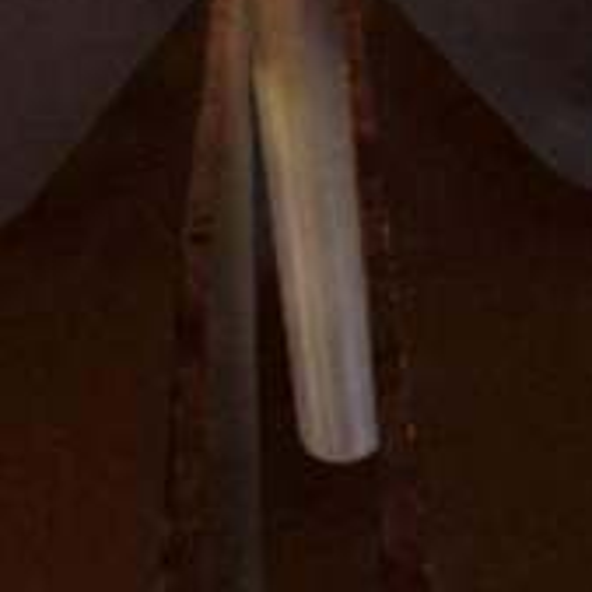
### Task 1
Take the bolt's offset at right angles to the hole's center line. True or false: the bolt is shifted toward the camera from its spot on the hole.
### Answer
False
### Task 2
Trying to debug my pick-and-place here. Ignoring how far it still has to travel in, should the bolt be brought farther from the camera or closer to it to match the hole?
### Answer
Closer
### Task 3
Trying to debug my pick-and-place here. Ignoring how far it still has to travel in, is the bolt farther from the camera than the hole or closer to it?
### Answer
Farther
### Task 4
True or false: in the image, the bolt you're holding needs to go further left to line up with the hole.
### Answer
False
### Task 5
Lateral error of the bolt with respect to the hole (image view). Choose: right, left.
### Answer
Left
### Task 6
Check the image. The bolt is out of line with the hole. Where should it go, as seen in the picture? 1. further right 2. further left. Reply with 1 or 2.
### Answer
1
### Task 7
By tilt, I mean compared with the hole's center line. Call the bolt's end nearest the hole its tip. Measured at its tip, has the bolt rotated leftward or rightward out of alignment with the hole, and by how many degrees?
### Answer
Rightward, 9°
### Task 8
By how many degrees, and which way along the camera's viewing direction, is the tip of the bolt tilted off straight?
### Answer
6° toward the camera
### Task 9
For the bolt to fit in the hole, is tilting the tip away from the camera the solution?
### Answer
Yes
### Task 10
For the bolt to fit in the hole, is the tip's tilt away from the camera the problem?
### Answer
No
